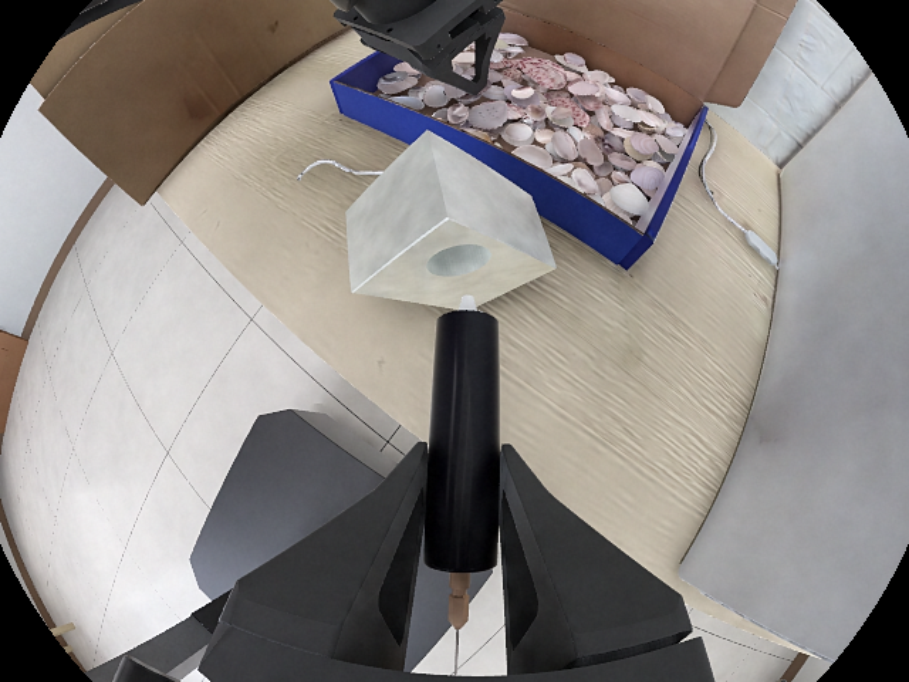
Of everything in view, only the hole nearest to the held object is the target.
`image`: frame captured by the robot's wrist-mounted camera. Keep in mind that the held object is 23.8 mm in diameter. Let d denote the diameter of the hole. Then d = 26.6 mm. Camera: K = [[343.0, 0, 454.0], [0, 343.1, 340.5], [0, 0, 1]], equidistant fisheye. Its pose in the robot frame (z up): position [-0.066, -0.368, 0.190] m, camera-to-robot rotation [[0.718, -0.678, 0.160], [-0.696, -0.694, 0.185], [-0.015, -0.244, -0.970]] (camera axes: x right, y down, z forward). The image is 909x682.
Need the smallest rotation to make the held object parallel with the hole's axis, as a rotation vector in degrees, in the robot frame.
[8, -5, 13]
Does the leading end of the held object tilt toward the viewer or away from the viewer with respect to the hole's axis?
away
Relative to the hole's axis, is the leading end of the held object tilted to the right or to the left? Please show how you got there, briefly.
Leading end at (467, 297)
50 mm back along its center line: (464, 426)
If it were straight, that would be at (495, 426)
The difference has a component of 28.5 px to the left
At about 2.86 px/mm, that's 28.5 / 2.86 = 10.0 mm
Its back end leans asin(10.0 / 50) = 12° that way, so its leading end points to the right
Answer: right
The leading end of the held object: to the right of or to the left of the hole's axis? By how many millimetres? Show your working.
Leading end at (467, 297), hole at (458, 261)
Gap along the axis ≈ 16.1 mm
Pushed straight in, it lands at (459, 261)
Its miss has a component of 0.9 px to the right
Scale that way ≈ 2.46 px/mm
Offset = 0.9 / 2.46 = 0.4 mm
Answer: right, 0.4 mm
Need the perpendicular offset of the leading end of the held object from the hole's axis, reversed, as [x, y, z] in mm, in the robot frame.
[-0.3, 0.2, 0.4]
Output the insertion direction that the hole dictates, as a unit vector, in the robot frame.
[0.55, 0.84, 0.00]
